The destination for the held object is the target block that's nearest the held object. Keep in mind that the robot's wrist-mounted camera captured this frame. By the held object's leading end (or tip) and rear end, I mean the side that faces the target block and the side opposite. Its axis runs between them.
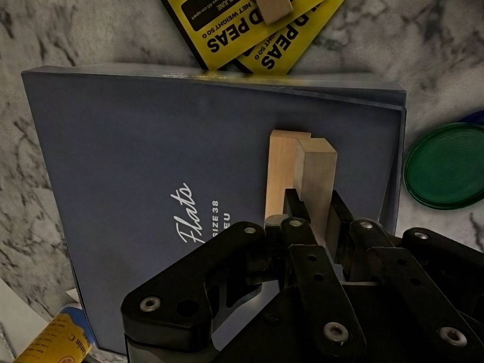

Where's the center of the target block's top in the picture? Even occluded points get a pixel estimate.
(284,190)
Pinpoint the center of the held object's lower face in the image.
(304,203)
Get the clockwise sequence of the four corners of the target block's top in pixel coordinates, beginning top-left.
(269,134), (311,138), (298,239), (263,234)
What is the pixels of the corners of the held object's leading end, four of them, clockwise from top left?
(296,137), (325,137), (311,259), (286,258)
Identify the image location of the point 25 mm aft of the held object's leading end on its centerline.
(312,226)
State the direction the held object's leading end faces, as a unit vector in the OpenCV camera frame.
[0.02, -0.38, 0.92]
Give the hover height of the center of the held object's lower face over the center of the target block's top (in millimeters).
33.5 mm
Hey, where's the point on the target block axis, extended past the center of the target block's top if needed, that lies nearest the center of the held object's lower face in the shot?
(279,216)
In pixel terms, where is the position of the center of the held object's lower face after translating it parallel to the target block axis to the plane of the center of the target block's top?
(306,179)
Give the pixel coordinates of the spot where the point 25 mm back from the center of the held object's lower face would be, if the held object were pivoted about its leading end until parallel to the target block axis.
(302,227)
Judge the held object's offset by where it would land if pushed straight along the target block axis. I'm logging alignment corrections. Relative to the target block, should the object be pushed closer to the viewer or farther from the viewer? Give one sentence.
It should be pushed farther from the viewer.
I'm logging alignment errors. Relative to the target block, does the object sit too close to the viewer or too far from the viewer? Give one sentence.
It sits too close to the viewer.
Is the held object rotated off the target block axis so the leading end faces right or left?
Left
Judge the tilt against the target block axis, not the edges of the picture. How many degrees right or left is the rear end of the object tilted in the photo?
11° right.
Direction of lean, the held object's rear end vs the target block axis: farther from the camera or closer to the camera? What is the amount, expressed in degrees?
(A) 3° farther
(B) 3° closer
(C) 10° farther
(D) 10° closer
B
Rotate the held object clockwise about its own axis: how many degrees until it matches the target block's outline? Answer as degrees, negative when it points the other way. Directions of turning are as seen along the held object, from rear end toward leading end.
1
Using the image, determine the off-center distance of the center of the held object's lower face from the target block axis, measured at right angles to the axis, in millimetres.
17.0 mm
